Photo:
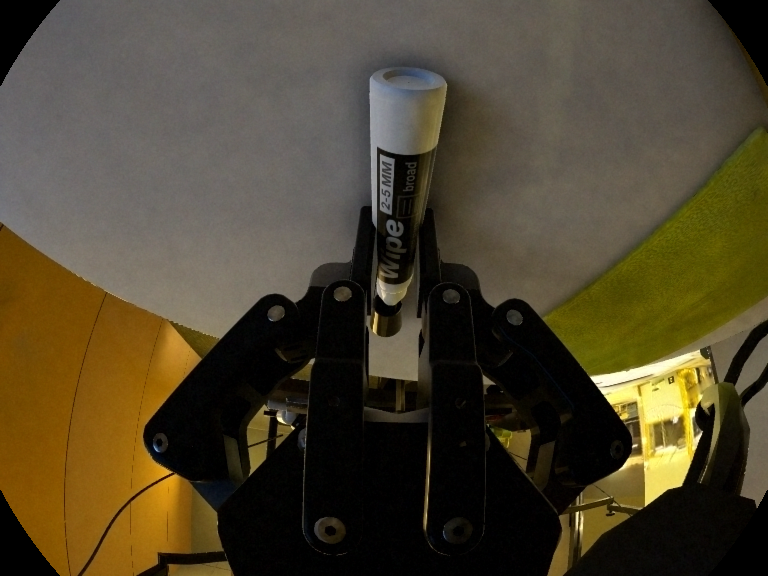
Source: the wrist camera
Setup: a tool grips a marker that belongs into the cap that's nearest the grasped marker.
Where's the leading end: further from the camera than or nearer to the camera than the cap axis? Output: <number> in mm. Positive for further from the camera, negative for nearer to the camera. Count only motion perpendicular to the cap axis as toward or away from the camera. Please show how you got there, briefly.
Leading end at (390, 298), cap at (387, 303)
Gap along the axis ≈ 2.2 mm
Pushed straight in, it lands at (390, 300)
Its miss has a component of 3.3 px further from the camera
Scale that way ≈ 1.7 px/mm
Offset = 3.3 / 1.7 = 1.9 mm
=> +1.9

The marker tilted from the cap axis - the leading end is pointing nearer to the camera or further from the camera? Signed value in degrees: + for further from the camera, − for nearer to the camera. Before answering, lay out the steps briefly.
If it were straight, the marker would be seen about 29° from end-on
It's seen about 28° from end-on
Its back end leans 29 - 28 = 1° nearer to the camera, so its leading end points further from the camera
=> +1

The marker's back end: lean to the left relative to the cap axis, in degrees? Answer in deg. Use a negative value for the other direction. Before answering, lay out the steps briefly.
Leading end at (390, 298)
50 mm back along its center line: (396, 235)
If it were straight, that would be at (397, 233)
The difference has a component of 0.5 px to the left
At about 2.68 px/mm, that's 0.5 / 2.68 = 0.2 mm
Its back end leans asin(0.2 / 50) = 0° that way
=> 0
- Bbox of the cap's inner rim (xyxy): [373, 291, 401, 316]
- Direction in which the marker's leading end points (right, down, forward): [-0.02, 0.50, 0.87]
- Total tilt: 1°
